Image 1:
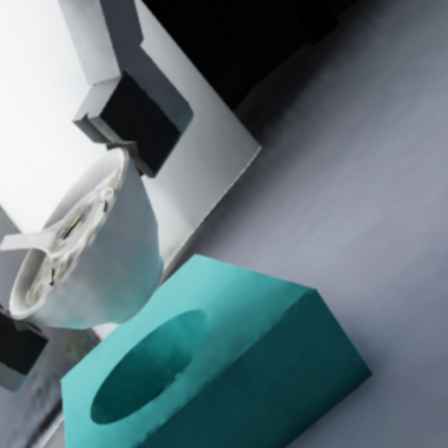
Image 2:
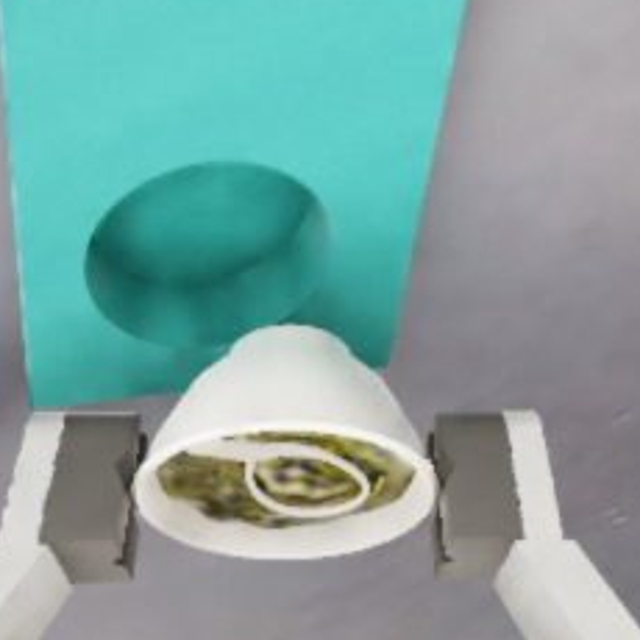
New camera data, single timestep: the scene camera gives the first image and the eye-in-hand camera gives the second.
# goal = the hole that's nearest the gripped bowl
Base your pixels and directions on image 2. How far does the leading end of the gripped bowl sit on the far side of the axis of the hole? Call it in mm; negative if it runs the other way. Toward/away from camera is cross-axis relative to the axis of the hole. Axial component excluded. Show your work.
Image 2: leading end at [290, 359], hole at [212, 260]
Image 1: leading end at [135, 289], hole at [147, 365]
Let g be the gap along the axis, d the offset away from image 2's camera, and s the offset to the right in image 2
s ≈ 9.4 mm
In image 2 it looks 17.5 mm out along the axis: 0.69 g + 0.72 d - 0.03 s = 17.5
In image 1 it looks 15.1 mm out along the axis: 0.94 g - 0.32 d + 0.05 s = 15.1
Solving: g = 18.1 mm, d = 7.4 mm
So: 7.4
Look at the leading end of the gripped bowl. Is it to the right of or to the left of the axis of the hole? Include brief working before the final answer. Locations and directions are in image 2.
Leading end at [290, 359], hole at [212, 260]
Gap along the axis ≈ 18.0 mm
Pushed straight in, it lands at [271, 278]
Its miss has a component of 54.3 px to the right
Scale that way ≈ 5.8 px/mm
Offset = 54.3 / 5.8 = 9.4 mm
So: Right
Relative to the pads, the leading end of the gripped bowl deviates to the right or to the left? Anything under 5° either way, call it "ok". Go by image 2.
ok
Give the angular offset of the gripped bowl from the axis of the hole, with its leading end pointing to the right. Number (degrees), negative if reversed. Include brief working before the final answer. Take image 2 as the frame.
Leading end at [290, 359]
20 mm back along its center line: [286, 488]
If it were straight, that would be at [316, 472]
The difference has a component of 32.1 px to the left
At about 7.17 px/mm, that's 32.1 / 7.17 = 4.5 mm
Its rear end leans asin(4.5 / 20) = 13° that way, so its leading end points to the right
So: 13
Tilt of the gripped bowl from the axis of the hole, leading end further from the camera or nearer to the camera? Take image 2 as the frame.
Nearer
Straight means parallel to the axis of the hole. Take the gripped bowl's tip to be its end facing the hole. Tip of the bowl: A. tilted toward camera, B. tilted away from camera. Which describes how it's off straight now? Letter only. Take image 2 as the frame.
A
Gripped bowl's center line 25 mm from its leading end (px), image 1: [49, 223]
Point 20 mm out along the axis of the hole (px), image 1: [96, 310]
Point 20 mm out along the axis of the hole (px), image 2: [227, 352]
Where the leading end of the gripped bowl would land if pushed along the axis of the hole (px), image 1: [181, 342]
